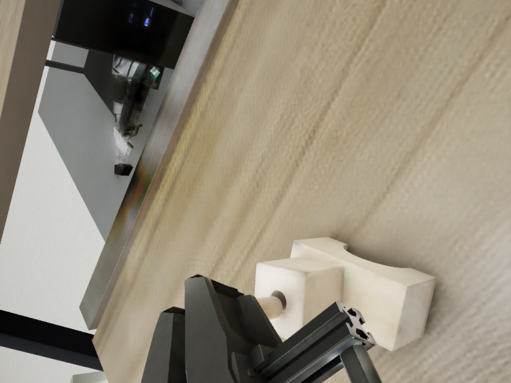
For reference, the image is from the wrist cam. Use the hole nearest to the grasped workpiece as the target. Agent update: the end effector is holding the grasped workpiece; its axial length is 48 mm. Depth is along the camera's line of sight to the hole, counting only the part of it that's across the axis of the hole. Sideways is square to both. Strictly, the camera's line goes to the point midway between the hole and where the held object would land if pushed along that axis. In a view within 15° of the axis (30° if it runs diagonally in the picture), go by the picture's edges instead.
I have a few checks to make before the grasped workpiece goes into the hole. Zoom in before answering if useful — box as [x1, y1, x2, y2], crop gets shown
[220, 260, 320, 360]
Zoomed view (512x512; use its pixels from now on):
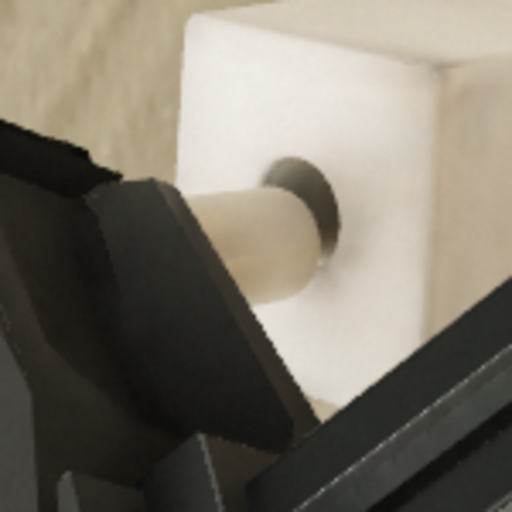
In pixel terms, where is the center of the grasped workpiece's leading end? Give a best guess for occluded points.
(274, 243)
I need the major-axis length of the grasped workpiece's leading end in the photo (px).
115 px
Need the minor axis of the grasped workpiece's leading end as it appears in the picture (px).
95 px
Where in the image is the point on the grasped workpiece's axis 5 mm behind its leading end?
(243, 248)
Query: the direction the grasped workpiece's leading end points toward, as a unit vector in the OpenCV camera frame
[0.55, 0.14, 0.83]
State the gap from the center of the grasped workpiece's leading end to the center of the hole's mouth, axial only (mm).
3.2 mm
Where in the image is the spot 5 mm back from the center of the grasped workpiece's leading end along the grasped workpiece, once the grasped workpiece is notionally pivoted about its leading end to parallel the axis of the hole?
(233, 253)
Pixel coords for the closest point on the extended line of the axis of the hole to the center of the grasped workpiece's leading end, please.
(268, 221)
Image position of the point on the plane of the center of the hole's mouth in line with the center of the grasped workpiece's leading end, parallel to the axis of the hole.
(300, 236)
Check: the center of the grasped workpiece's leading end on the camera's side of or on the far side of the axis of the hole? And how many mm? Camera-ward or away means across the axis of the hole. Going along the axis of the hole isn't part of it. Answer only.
Camera's side, 0.1 mm
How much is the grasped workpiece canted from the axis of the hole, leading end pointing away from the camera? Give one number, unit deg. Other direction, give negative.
13
